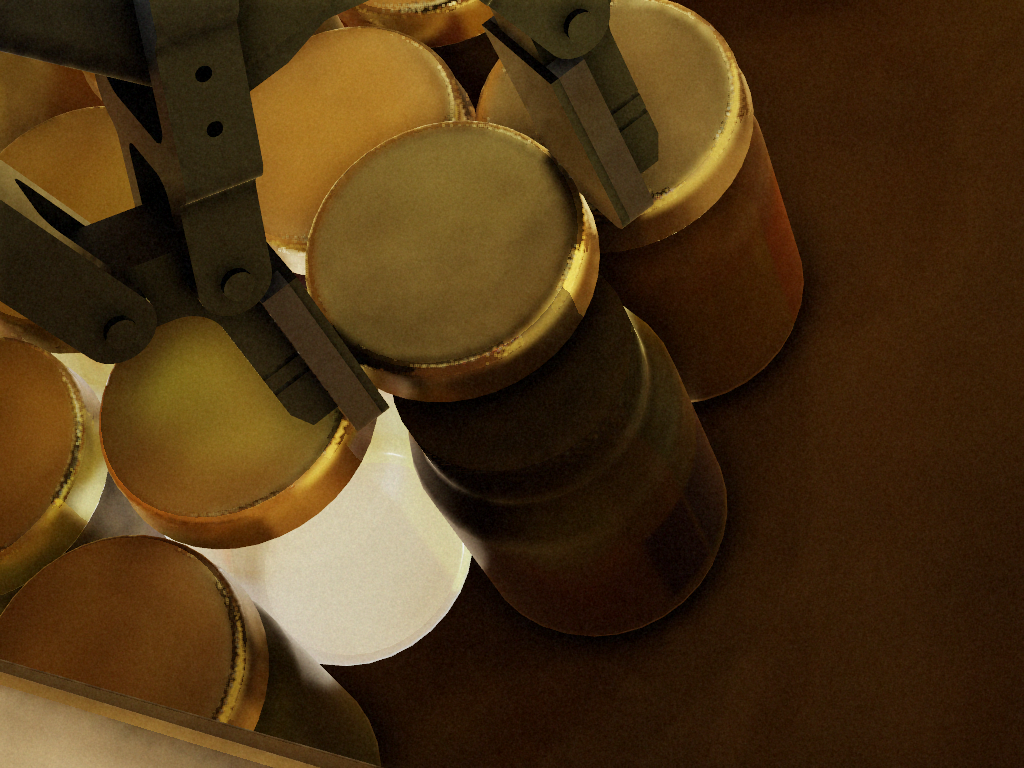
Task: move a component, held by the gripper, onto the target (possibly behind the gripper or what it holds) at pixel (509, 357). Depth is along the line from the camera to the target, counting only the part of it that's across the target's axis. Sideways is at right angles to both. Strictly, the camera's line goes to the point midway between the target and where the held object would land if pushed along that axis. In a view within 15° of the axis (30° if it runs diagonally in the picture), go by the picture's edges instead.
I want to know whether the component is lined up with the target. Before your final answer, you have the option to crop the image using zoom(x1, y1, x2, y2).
zoom(260, 0, 780, 520)
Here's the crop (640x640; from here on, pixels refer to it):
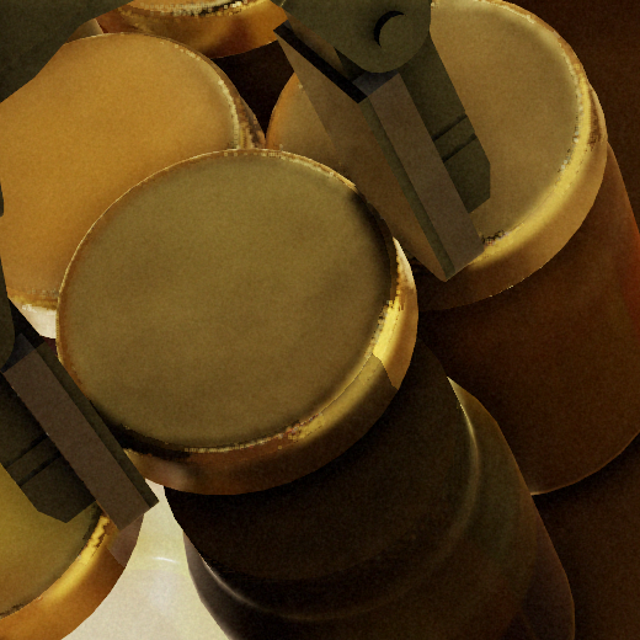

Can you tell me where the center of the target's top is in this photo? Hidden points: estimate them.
x=306, y=439

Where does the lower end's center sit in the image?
x=242, y=333

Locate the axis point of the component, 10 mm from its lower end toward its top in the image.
x=224, y=299

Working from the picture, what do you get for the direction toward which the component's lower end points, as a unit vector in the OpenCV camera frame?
[0.22, 0.42, 0.88]

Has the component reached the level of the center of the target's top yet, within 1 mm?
no

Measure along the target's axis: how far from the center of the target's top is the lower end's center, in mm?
5.5 mm

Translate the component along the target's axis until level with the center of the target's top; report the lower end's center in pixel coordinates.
x=253, y=352

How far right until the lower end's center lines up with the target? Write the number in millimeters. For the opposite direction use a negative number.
0.4

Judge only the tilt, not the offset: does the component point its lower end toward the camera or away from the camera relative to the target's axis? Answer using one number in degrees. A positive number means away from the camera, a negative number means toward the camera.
3

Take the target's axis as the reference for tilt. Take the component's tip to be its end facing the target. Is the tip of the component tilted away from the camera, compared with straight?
Yes

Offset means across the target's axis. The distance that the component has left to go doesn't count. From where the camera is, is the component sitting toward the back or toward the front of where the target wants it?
back

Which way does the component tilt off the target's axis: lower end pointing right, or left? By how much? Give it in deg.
left, 1 deg

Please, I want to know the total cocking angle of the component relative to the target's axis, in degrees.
4 deg
